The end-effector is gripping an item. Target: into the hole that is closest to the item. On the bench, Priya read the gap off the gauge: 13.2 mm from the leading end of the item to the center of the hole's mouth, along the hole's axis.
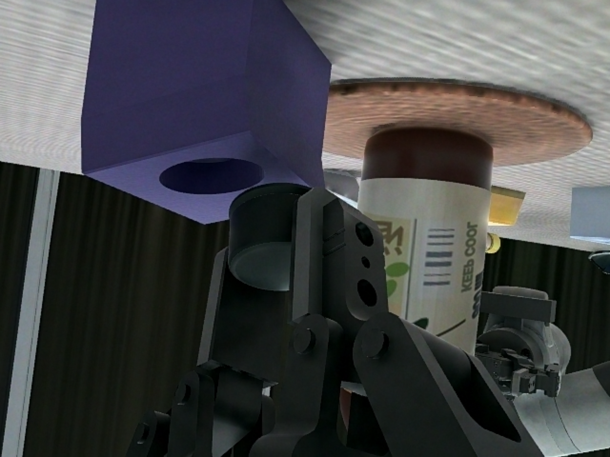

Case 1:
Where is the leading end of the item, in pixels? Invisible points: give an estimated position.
(281, 214)
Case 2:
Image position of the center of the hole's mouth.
(213, 177)
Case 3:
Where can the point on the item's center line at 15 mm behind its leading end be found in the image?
(281, 259)
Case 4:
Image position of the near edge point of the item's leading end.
(283, 182)
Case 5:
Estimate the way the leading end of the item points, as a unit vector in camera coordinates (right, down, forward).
[-0.03, -0.84, 0.54]
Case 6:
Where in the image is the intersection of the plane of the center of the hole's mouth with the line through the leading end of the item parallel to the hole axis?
(276, 170)
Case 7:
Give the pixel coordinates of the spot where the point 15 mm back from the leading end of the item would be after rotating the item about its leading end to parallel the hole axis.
(286, 265)
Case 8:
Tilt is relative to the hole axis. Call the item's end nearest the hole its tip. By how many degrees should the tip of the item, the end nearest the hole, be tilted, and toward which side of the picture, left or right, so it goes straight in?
6° to the left
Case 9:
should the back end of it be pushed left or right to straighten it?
right
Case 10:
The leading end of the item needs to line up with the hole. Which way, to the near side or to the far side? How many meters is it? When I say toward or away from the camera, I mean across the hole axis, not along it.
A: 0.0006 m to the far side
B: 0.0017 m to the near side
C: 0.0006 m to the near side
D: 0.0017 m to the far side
D
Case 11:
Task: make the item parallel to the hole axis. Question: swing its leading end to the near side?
Yes
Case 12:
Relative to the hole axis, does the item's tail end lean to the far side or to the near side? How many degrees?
Near side, 18°
